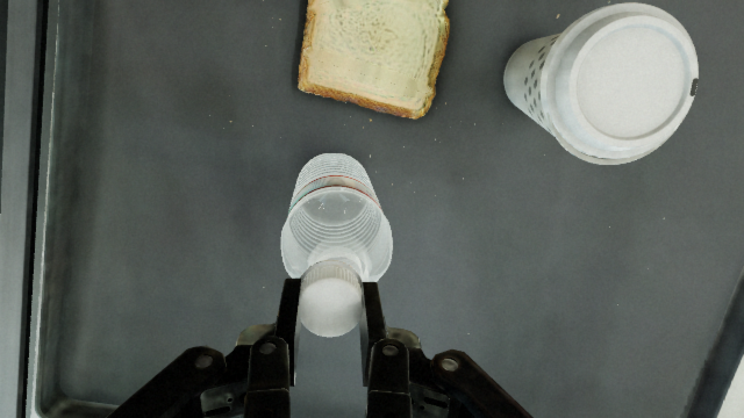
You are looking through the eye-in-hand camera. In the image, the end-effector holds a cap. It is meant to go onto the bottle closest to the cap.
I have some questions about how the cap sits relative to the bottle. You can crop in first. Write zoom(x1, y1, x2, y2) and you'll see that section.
zoom(260, 240, 380, 360)
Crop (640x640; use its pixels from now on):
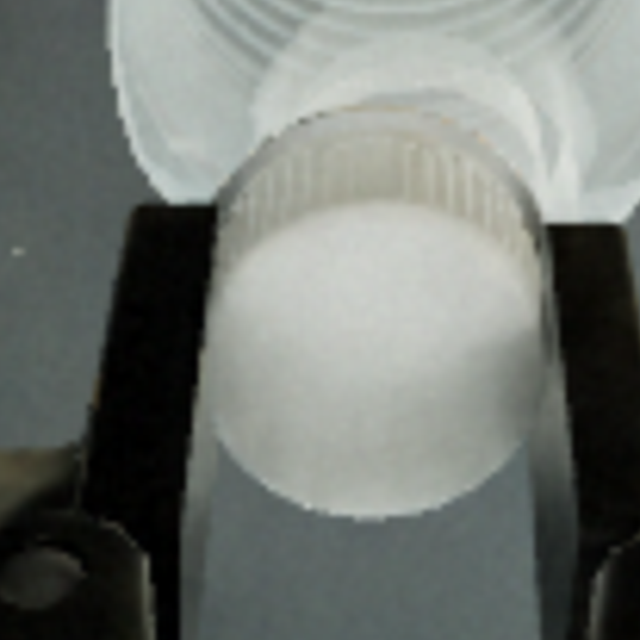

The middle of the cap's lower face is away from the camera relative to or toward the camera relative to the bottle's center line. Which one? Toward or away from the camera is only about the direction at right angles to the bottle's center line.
Toward

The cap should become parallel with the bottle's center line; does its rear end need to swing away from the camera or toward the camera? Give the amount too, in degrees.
Toward, 2 degrees
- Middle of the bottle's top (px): [416, 211]
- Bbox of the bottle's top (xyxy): [282, 86, 549, 333]
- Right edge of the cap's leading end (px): [550, 260]
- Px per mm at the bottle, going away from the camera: 11.2
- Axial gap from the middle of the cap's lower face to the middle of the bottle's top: 15 mm
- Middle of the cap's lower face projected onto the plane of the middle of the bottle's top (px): [374, 190]
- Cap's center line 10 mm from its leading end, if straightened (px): [373, 322]
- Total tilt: 2 degrees
